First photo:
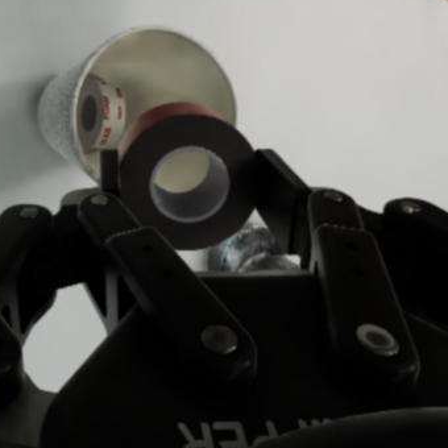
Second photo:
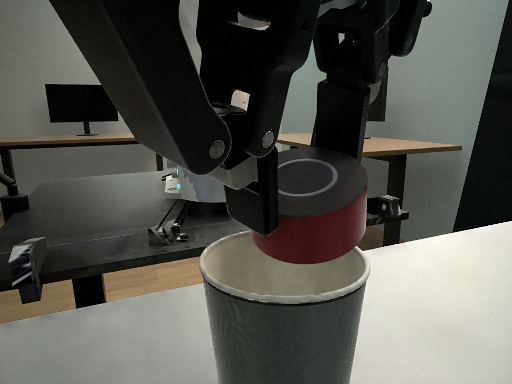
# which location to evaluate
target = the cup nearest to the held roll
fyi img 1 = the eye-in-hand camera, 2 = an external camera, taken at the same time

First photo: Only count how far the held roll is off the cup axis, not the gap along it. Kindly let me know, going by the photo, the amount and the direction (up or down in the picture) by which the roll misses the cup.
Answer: Down, 19.3 mm
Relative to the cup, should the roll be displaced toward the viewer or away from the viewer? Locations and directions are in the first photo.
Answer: Away from the viewer
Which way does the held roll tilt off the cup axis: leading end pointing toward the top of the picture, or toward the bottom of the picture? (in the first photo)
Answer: Up
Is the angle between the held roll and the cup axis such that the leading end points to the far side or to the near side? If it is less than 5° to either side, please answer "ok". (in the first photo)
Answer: Far side
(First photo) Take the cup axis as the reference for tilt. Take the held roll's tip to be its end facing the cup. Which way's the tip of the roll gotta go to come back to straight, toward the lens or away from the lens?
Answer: Toward
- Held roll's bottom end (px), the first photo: (179, 164)
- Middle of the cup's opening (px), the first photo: (160, 117)
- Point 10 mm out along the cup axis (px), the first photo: (171, 118)
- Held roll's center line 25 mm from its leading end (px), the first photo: (190, 185)
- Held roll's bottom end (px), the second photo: (306, 222)
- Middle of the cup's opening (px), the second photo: (283, 256)
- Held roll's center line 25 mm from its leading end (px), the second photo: (302, 177)
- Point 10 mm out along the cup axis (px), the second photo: (283, 238)
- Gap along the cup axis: 24.2 mm
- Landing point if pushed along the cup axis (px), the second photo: (305, 270)
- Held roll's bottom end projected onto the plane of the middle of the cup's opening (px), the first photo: (153, 158)
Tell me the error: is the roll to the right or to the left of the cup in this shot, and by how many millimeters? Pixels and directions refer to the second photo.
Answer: To the right, 11.3 millimeters
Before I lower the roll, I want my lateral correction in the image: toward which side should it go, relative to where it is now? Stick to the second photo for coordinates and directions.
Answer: The left.
